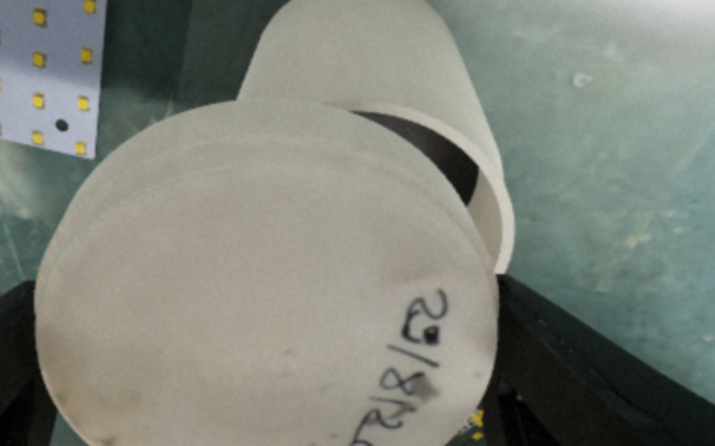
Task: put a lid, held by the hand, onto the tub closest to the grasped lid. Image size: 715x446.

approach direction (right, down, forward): [0.12, -0.43, 0.90]

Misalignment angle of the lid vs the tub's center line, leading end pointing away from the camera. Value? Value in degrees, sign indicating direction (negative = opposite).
+0.6

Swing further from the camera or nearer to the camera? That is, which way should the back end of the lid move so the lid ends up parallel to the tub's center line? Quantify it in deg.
further, 0.6°

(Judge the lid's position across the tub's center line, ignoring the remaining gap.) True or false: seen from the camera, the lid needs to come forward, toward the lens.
False

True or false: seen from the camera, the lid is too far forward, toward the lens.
True
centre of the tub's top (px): [354, 237]
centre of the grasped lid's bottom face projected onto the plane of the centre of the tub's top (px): [278, 217]

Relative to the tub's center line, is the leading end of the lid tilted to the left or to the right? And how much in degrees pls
left, 6.6°

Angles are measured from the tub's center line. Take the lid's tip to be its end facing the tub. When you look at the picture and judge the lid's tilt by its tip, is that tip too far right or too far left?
The tip is too far left.
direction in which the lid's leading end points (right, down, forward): [0.00, -0.42, 0.91]
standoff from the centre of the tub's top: 0.0157 m
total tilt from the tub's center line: 6.6°
